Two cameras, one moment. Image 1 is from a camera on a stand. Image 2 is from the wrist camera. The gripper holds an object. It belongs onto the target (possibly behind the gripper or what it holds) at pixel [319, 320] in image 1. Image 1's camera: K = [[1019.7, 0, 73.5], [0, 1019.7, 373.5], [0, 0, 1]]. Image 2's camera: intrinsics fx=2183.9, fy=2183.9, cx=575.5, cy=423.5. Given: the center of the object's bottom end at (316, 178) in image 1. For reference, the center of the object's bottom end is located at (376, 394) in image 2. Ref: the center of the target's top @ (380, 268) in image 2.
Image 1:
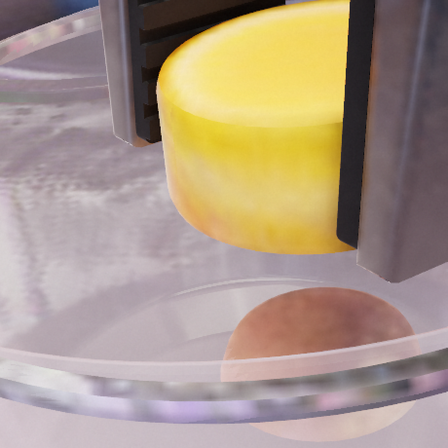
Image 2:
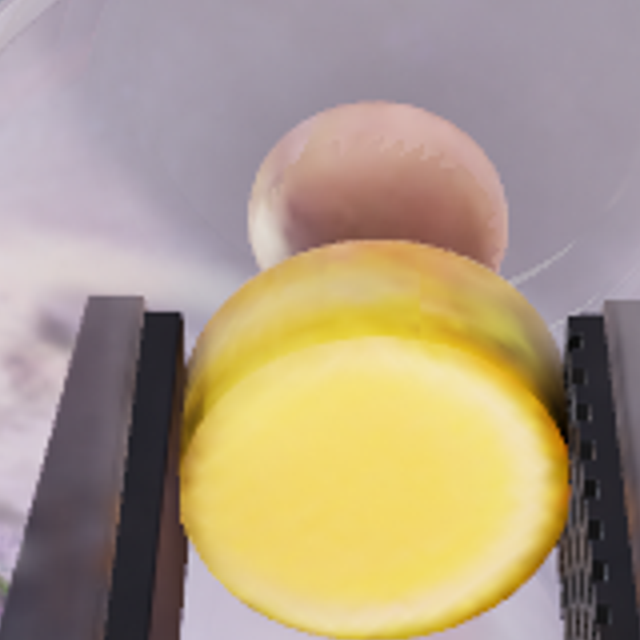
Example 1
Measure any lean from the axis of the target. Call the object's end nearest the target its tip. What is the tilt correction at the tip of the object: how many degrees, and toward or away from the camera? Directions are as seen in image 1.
2° toward the camera

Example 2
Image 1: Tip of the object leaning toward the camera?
No

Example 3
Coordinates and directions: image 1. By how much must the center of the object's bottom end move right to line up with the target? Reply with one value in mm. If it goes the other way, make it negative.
0.2

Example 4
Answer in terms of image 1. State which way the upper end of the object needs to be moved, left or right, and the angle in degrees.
Right, 2 degrees

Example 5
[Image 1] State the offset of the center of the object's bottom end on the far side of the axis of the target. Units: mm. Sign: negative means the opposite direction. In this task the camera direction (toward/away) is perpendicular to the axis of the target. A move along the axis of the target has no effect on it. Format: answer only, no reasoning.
-0.2
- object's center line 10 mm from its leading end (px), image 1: (312, 93)
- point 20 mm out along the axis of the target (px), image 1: (318, 172)
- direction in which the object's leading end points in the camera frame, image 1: [0.19, 0.76, 0.63]
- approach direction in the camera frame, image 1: [0.15, 0.78, 0.61]
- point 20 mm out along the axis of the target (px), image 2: (375, 401)
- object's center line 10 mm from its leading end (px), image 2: (373, 464)
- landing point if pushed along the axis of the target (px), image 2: (380, 265)
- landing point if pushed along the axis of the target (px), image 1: (317, 321)
